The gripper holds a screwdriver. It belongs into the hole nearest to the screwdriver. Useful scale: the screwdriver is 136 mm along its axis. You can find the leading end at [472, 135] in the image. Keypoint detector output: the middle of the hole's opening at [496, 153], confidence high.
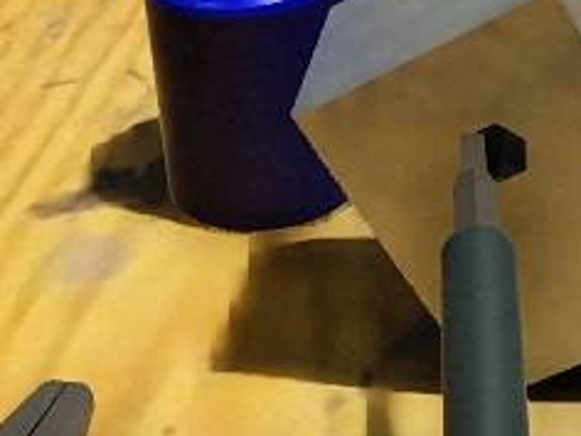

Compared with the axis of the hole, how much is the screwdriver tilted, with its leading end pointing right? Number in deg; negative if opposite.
-8.3
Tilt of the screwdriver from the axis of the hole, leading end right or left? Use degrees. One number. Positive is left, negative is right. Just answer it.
8.3
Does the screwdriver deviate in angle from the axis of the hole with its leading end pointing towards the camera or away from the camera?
Towards
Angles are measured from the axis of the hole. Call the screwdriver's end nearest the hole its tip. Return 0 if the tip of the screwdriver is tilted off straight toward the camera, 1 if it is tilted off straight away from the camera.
0
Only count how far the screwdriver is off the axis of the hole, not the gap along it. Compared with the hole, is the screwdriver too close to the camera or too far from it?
Too close
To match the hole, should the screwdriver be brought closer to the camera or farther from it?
Farther
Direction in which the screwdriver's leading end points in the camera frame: [0.02, -0.60, 0.80]
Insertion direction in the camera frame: [0.15, -0.47, 0.87]
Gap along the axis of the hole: 2.2 mm
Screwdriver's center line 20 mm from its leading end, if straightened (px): [451, 241]
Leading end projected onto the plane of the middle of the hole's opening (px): [474, 124]
